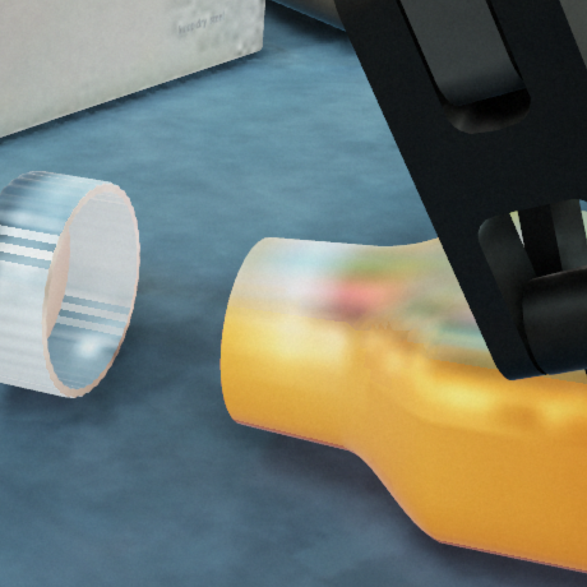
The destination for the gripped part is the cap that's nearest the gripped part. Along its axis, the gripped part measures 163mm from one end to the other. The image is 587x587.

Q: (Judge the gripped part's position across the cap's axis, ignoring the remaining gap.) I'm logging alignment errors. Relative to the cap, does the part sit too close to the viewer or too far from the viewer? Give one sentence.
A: It sits too close to the viewer.

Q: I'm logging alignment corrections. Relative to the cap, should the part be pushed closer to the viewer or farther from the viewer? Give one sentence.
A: It should be pushed farther from the viewer.

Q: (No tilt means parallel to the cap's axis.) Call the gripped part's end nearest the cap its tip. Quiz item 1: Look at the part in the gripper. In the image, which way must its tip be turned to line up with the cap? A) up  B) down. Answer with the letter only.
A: A

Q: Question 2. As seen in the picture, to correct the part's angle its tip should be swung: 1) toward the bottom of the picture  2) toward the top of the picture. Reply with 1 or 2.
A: 2

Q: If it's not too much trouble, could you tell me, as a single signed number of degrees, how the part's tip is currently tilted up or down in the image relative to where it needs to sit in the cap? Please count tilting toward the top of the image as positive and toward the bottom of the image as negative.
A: -2°

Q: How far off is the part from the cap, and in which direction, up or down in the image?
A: 2 mm down
